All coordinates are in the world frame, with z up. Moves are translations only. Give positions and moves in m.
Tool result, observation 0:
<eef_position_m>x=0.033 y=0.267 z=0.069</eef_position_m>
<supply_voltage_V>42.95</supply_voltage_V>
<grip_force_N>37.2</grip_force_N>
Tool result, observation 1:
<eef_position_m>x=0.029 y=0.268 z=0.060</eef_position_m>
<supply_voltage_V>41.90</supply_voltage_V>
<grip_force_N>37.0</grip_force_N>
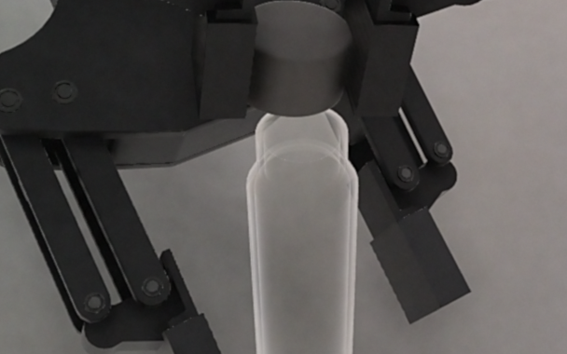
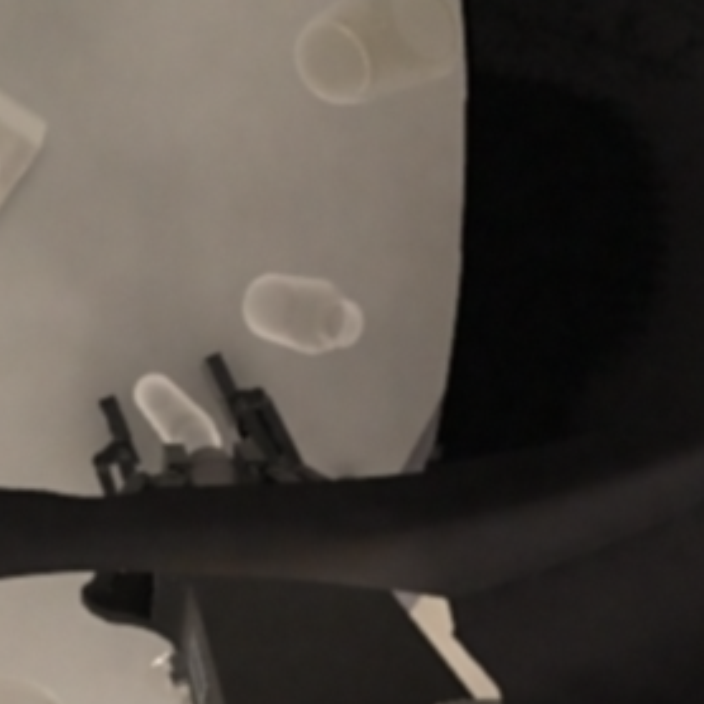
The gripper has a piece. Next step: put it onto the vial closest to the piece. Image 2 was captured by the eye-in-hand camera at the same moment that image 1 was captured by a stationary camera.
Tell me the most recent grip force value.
37.0 N

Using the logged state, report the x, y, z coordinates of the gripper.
x=0.029 y=0.268 z=0.060

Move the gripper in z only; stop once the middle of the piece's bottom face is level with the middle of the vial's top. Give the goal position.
x=0.029 y=0.268 z=0.057

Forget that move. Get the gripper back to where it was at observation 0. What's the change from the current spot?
x=0.004 y=-0.001 z=0.009
